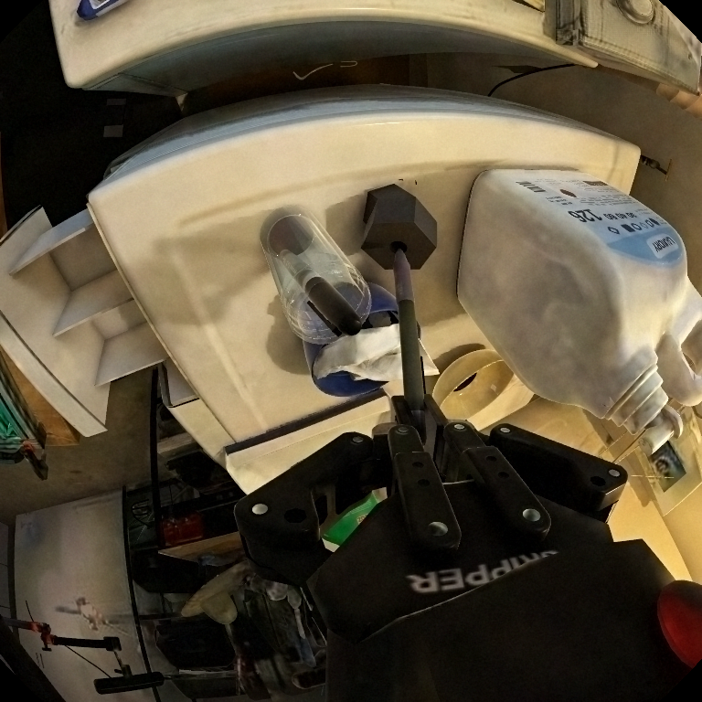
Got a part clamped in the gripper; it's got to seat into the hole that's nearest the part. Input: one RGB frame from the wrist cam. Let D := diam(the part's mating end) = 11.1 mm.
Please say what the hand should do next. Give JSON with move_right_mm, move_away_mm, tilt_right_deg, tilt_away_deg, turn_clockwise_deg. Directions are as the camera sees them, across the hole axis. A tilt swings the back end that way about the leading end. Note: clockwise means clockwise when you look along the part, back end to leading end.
{"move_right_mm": -0.9, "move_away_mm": 4.1, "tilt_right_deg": -9, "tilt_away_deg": 3, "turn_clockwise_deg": 0}

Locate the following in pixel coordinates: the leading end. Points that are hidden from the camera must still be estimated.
(399, 249)

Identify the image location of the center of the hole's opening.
(398, 247)

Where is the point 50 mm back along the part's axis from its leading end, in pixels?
(406, 307)

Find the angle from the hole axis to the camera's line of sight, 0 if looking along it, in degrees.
45°

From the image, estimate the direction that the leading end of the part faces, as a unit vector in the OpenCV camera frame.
[0.01, -0.87, 0.49]

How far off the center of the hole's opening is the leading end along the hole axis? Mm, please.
5.9 mm

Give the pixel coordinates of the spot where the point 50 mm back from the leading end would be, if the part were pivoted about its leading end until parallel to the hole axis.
(391, 308)

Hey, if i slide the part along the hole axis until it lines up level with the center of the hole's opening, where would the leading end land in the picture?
(399, 243)
